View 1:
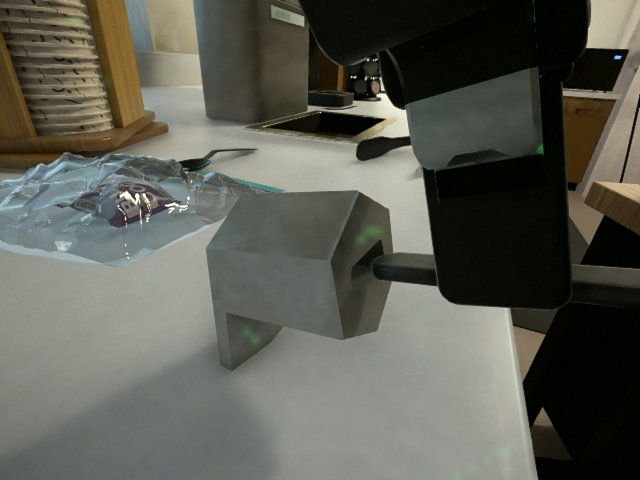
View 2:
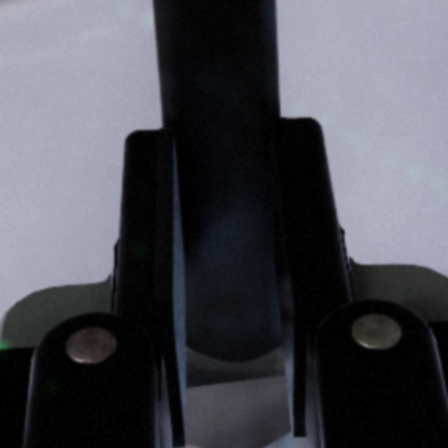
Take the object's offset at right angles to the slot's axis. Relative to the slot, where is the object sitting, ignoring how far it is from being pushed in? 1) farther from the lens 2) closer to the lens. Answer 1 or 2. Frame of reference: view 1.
2
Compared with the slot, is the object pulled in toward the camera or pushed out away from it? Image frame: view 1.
Pulled in
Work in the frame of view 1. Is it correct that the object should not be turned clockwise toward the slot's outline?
Yes
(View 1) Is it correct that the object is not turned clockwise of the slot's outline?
No
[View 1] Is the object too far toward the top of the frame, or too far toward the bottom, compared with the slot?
Too far toward the top
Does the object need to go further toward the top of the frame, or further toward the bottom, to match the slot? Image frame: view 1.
Further toward the bottom
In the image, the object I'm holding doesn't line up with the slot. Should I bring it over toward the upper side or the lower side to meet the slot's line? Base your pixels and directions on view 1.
lower
